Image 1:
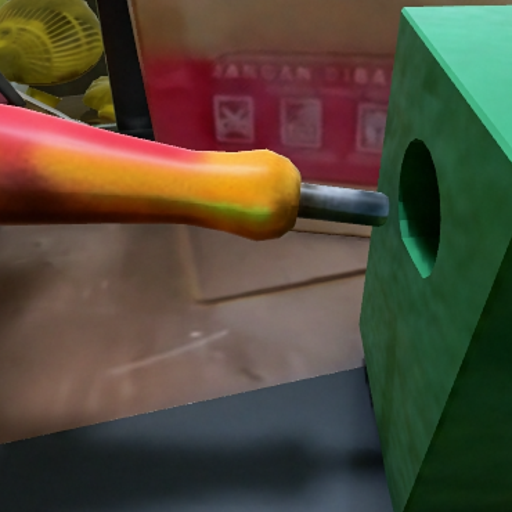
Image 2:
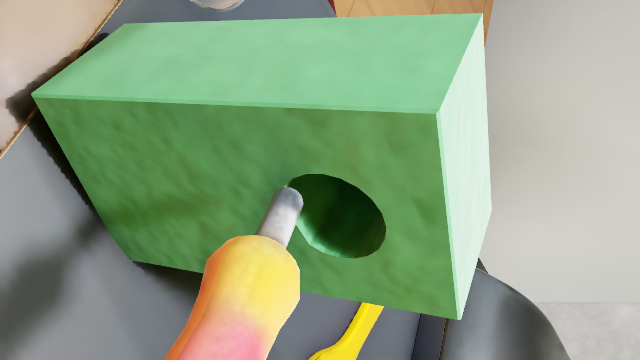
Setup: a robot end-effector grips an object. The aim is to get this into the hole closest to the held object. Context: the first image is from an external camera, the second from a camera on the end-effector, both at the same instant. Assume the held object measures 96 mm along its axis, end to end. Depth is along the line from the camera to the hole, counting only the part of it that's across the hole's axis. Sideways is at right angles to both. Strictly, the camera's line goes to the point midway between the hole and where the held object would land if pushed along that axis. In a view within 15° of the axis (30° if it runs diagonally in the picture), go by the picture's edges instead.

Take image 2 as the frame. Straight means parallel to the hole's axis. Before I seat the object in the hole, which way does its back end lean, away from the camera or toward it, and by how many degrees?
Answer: Toward the camera, by 7 degrees.

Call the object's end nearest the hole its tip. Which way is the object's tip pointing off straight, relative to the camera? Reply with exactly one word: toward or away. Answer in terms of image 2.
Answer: away

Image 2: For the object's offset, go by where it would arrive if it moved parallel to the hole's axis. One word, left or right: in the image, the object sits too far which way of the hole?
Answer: left

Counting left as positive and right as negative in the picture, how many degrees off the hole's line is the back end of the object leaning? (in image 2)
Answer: -6°

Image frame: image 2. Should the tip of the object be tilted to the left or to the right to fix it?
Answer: The tip should be tilted to the right.

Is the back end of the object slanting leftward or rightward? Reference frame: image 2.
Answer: It slants rightward.

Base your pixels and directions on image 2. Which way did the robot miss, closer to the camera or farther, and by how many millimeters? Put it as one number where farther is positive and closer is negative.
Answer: -2 mm

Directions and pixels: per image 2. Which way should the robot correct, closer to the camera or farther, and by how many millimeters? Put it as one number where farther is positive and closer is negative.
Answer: +2 mm
